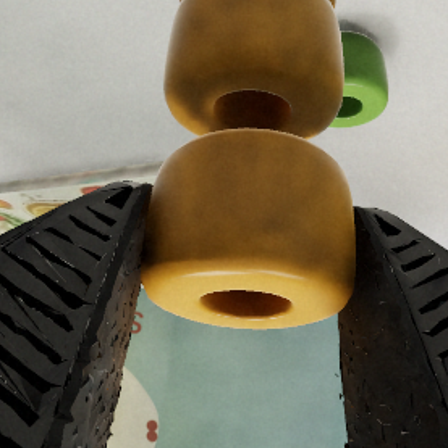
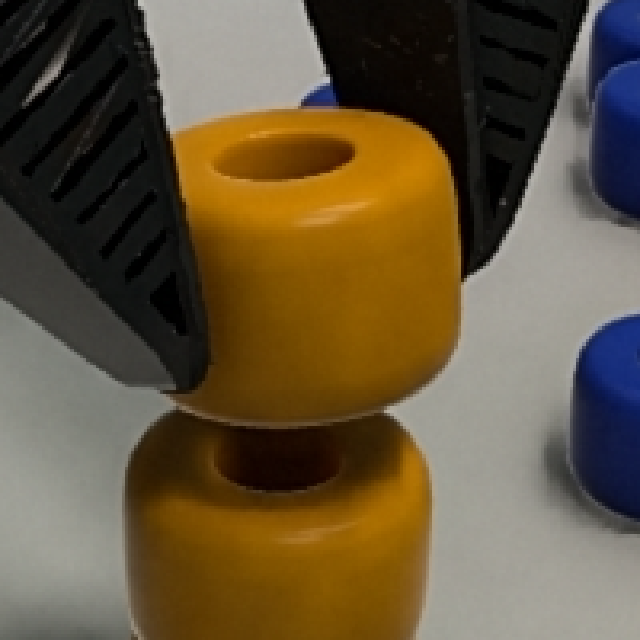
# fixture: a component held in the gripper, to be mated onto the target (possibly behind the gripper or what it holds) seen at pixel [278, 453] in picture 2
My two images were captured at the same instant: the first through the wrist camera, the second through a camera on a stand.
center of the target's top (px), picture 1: (251, 113)
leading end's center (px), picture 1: (253, 179)
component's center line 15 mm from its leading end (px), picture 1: (247, 276)
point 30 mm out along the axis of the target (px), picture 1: (240, 316)
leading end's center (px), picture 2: (302, 365)
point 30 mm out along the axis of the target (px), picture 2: (281, 143)
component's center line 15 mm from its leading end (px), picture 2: (287, 201)
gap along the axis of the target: 10 mm
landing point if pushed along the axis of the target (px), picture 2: (300, 460)
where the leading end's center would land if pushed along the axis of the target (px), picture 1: (255, 121)
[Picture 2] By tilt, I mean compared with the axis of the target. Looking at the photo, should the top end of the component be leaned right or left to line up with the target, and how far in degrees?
Right, 6°
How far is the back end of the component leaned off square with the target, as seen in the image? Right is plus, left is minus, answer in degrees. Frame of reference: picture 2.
-6°
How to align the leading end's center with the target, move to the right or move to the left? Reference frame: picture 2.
left
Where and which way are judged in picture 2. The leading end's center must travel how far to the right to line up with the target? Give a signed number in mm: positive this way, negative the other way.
-2
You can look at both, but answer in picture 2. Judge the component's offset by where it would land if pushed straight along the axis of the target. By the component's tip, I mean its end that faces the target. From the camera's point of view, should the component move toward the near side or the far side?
Toward the far side.
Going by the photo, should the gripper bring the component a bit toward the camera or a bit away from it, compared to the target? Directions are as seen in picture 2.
A bit away from the camera, 1 mm.
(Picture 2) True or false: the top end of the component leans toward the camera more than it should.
False
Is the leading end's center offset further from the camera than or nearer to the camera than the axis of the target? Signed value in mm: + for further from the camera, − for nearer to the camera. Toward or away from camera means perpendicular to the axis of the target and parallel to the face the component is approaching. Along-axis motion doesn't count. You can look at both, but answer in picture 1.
+2
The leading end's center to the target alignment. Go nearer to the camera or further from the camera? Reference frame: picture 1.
nearer
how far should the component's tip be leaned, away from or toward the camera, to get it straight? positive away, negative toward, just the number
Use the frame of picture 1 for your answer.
-8°
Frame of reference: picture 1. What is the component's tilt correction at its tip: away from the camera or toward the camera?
The tip needs 8° toward the camera.
